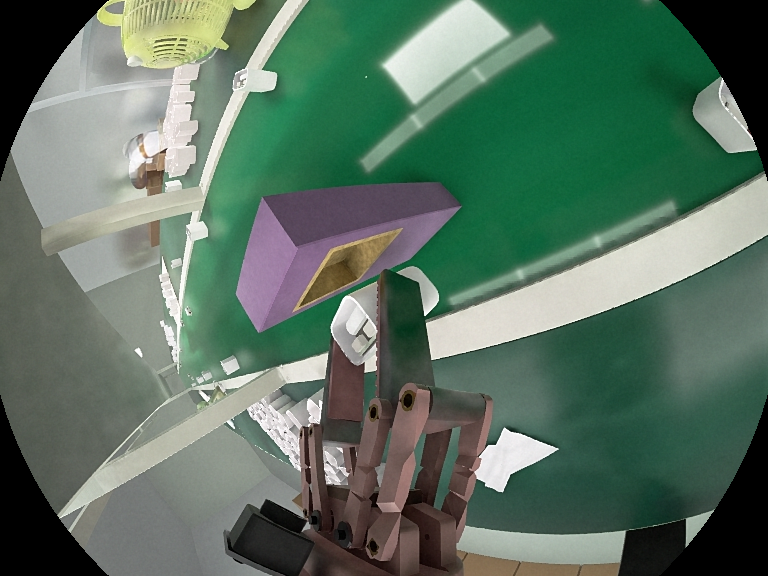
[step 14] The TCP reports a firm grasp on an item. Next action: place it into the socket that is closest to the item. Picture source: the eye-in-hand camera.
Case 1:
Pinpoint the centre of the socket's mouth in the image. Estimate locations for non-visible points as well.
(348, 268)

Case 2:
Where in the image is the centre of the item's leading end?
(369, 295)

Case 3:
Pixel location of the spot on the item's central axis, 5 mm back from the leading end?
(374, 302)

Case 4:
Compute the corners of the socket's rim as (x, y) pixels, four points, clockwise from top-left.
(333, 251), (398, 231), (357, 279), (298, 307)

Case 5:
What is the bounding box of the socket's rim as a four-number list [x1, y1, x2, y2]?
[298, 231, 398, 307]

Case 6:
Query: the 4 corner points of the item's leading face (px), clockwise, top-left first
(345, 293), (410, 262), (386, 297), (329, 327)

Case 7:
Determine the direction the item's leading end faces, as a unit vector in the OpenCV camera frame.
[-0.60, -0.75, 0.26]

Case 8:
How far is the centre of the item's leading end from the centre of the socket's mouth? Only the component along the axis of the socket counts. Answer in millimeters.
18 mm

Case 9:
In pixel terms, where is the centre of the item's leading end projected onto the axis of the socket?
(367, 294)

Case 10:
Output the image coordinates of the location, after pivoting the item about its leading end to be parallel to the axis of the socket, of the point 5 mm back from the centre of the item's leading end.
(374, 302)

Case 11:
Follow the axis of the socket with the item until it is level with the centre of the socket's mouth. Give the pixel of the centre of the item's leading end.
(350, 271)

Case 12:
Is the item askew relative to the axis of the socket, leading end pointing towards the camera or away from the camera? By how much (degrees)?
away, 7 degrees

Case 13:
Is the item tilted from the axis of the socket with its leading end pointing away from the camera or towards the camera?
away

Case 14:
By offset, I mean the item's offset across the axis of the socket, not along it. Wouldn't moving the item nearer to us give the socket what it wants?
Yes

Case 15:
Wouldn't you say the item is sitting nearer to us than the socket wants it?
No

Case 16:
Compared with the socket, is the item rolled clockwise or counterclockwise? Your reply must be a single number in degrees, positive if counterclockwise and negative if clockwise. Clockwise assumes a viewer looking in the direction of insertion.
10
